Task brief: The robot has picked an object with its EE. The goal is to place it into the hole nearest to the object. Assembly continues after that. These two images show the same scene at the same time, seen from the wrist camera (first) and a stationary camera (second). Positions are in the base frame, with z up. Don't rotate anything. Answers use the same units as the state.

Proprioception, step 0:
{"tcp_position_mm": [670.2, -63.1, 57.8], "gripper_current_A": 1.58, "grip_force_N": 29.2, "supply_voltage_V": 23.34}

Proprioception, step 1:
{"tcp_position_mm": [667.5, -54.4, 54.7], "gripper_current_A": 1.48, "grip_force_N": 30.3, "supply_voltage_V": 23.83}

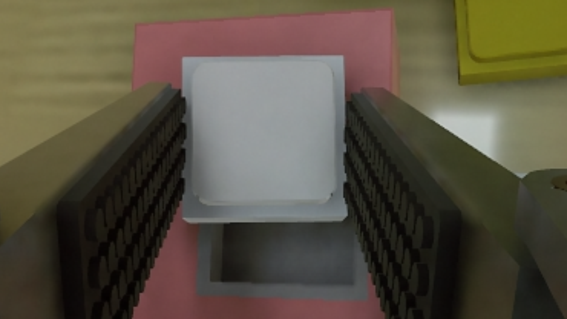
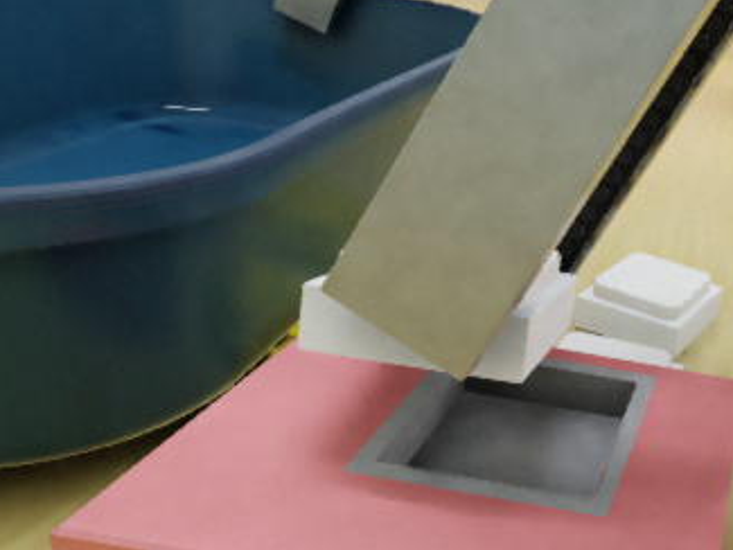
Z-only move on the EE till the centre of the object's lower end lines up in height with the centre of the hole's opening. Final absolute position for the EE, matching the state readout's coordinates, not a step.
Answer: [667.5, -54.4, 41.2]
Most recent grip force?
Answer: 30.3 N
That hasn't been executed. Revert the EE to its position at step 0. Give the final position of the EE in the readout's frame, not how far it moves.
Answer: [670.2, -63.1, 57.8]
